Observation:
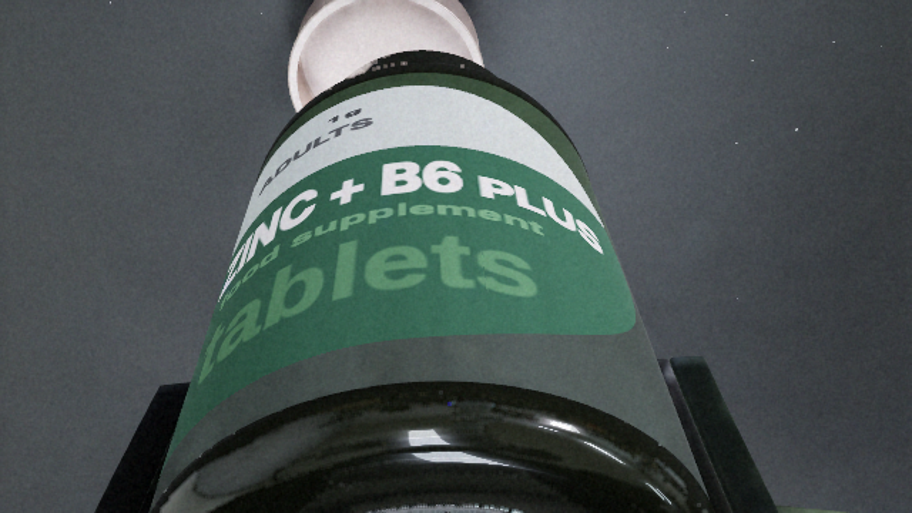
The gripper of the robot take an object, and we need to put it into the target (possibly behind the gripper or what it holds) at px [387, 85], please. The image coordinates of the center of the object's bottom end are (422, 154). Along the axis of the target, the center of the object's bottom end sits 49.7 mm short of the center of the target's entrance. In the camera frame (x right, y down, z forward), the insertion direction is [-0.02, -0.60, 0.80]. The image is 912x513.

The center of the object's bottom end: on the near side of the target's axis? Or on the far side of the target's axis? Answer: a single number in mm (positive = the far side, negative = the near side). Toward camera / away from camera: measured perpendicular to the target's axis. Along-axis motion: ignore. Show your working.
Leading end at (422, 154), target at (387, 85)
Gap along the axis ≈ 49.7 mm
Pushed straight in, it lands at (424, 61)
Its miss has a component of 25.8 px to the near side
Scale that way ≈ 3.44 px/mm
Offset = 25.8 / 3.44 = 7.5 mm
So: -7.5
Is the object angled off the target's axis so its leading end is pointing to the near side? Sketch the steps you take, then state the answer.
If it were straight, the object would be seen about 30° from end-on
It's seen about 27° from end-on
Its back end leans 30 - 27 = 3° to the near side, so its leading end points to the far side
So: no
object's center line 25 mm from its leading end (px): (424, 213)
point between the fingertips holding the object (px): (433, 398)
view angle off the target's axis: 25°
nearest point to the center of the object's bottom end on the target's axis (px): (377, 181)
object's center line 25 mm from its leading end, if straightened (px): (421, 219)
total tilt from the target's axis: 3°
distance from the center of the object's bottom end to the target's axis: 12.2 mm
